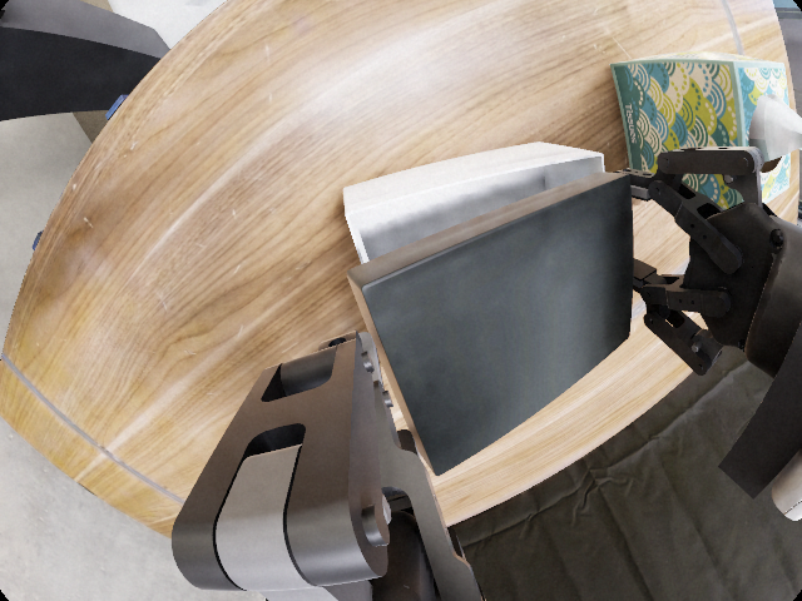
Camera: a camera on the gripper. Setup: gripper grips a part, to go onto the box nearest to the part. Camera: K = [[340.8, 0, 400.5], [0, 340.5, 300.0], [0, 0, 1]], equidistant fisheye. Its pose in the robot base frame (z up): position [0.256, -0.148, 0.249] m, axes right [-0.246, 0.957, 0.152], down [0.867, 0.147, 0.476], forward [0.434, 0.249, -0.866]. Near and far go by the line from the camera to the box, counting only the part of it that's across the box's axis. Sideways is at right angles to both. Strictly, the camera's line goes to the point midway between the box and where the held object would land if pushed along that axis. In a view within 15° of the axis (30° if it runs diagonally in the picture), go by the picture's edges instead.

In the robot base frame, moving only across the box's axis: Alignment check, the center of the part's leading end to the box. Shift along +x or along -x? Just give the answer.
-x
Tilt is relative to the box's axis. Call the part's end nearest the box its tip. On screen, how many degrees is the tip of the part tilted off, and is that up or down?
16°, down
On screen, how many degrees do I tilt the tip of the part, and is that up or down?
16°, up
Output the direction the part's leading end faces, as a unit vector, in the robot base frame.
[0.21, -0.20, -0.96]
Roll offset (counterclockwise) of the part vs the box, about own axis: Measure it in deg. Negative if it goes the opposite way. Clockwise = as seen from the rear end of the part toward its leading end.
1
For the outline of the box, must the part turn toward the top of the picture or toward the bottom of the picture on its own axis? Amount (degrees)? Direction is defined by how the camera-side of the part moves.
up, 1°
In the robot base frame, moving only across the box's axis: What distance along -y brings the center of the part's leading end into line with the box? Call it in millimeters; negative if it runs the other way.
3
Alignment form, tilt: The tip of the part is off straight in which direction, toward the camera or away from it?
The tip is off straight by 5° toward the camera.
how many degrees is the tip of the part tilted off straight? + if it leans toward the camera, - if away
+5°
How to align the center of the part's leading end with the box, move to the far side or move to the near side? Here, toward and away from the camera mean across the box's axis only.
near side
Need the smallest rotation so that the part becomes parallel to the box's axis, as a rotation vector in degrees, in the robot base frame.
[12, 12, 0]
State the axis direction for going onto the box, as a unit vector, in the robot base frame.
[0.00, 0.00, -1.00]
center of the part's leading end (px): [521, 308]
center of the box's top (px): [503, 264]
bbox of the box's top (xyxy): [343, 152, 603, 372]
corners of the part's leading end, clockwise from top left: [344, 271], [600, 171], [606, 326], [418, 452]
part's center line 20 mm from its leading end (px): [547, 321]
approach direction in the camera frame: [-0.15, -0.48, 0.87]
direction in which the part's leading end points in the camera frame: [-0.39, -0.31, 0.87]
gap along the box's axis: 30 mm
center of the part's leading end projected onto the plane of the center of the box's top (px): [500, 283]
